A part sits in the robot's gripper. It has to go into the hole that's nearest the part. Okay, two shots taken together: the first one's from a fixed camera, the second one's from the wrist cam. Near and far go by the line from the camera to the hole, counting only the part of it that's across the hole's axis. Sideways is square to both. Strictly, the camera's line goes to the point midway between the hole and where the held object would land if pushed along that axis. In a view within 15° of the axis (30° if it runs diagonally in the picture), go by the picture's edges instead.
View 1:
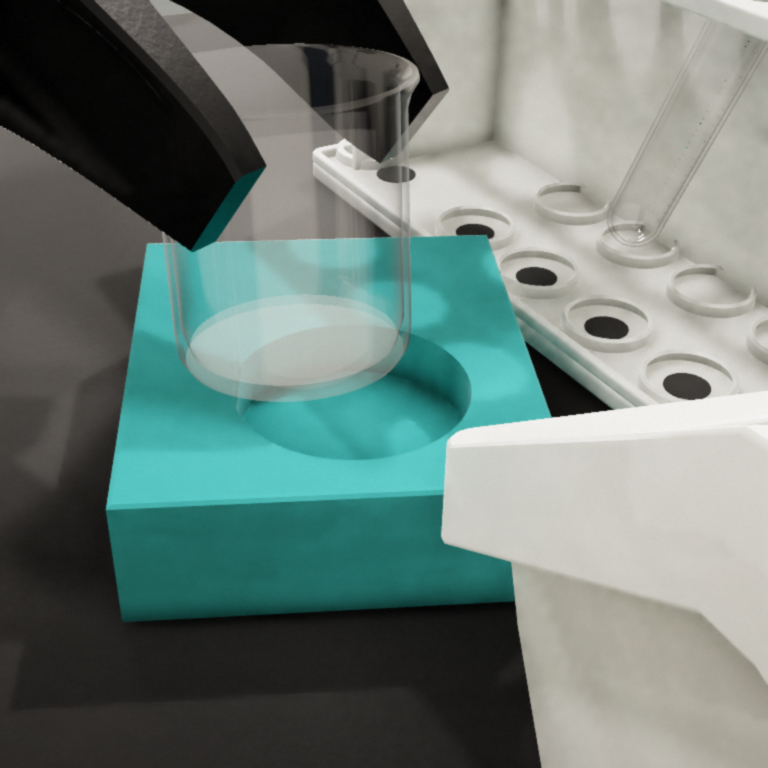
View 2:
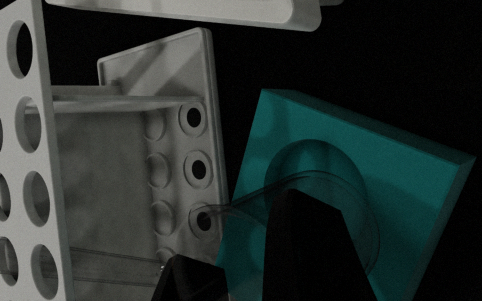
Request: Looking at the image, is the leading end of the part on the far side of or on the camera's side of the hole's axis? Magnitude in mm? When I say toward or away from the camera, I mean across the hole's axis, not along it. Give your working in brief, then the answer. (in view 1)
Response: View 1: leading end at [295, 349], hole at [351, 386]
View 2: leading end at [323, 227], hole at [311, 198]
Let g be the gap along the axis, d the offset away from view 1's camera, and s the offset to the right in view 1
s ≈ -11.3 mm
In view 1 it looks 7.5 mm out along the axis: 0.83 g + 0.56 d + 0.02 s = 7.5
In view 2 it looks 12.0 mm across the axis (down is positive): 0.7 d - 0.71 s = 12.0
Solving: g = 5.5 mm, d = 5.7 mm
So: far side, 5.7 mm
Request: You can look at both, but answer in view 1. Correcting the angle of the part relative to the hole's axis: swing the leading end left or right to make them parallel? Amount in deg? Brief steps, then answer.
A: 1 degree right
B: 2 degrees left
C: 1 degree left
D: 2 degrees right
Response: Leading end at [295, 349]
50 mm back along its center line: [278, 103]
If it were straight, that would be at [288, 112]
The difference has a component of 10.1 px left
At about 5.58 px/mm, that's 10.1 / 5.58 = 1.8 mm
Its back end leans asin(1.8 / 50) = 2° that way, so its leading end points right
So: B
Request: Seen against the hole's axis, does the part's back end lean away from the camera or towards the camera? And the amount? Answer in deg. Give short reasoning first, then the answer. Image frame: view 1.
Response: Leading end at [295, 349]
50 mm back along its center line: [278, 103]
If it were straight, that would be at [288, 112]
The difference has a component of 10.8 px away from the camera
At about 2.07 px/mm, that's 10.8 / 2.07 = 5.2 mm
Its back end leans asin(5.2 / 50) = 6° that way, so its leading end points towards the camera
So: away, 6 degrees
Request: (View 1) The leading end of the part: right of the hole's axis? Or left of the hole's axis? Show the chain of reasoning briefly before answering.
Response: Leading end at [295, 349], hole at [351, 386]
Gap along the axis ≈ 5.5 mm
Pushed straight in, it lands at [295, 371]
Its miss has a component of 55.9 px left
Scale that way ≈ 4.95 px/mm
Offset = 55.9 / 4.95 = 11.3 mm
So: left
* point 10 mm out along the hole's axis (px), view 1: [351, 344]
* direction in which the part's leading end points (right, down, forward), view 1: [0.02, 0.88, 0.47]
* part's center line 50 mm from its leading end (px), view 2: [242, 283]
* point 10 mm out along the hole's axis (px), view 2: [298, 202]
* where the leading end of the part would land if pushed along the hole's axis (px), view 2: [330, 224]
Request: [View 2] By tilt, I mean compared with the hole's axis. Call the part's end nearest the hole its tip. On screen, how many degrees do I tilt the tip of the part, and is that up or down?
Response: 5°, down
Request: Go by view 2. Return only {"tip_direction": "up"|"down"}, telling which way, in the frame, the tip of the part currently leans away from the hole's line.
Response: {"tip_direction": "up"}
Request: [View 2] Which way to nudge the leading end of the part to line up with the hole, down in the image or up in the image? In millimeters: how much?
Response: up, 12.2 mm
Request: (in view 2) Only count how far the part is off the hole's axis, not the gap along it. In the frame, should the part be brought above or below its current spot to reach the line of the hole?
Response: Above
